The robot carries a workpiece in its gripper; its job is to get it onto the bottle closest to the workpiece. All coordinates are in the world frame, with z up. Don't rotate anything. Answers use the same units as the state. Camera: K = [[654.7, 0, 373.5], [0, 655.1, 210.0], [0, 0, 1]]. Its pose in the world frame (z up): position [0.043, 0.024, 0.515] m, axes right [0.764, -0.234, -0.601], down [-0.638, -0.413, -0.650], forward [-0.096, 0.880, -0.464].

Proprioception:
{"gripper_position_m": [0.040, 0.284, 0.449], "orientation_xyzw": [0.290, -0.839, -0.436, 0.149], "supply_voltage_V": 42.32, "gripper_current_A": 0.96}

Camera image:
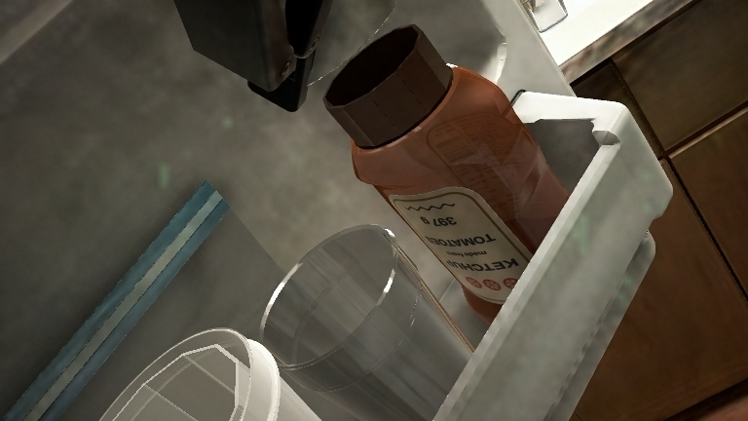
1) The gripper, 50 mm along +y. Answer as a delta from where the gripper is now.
[0.000, 0.050, 0.000]
